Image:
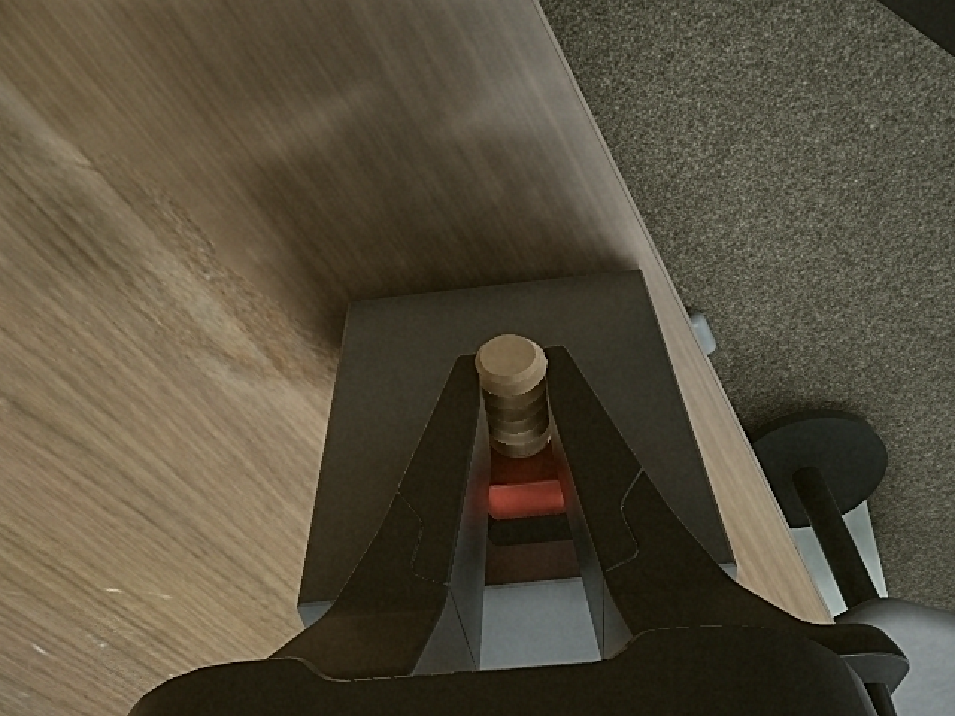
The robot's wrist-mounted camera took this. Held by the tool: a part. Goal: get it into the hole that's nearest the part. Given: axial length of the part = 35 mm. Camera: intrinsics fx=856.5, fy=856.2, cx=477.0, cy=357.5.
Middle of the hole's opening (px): [530, 490]
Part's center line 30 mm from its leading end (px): [512, 372]
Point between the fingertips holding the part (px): [507, 367]
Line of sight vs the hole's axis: 43°
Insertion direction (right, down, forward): [0.12, 0.78, 0.62]
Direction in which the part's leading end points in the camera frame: [0.12, 0.65, 0.75]
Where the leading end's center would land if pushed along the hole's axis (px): [526, 482]
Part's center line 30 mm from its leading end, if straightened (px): [510, 351]
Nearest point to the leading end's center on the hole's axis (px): [529, 475]
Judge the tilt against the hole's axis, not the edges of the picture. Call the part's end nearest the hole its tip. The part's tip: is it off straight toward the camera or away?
Away, by 10°.
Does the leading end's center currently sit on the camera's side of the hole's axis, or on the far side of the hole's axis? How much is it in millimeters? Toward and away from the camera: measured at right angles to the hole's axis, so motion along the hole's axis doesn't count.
Far side, 2.5 mm
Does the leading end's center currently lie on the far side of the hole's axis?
Yes
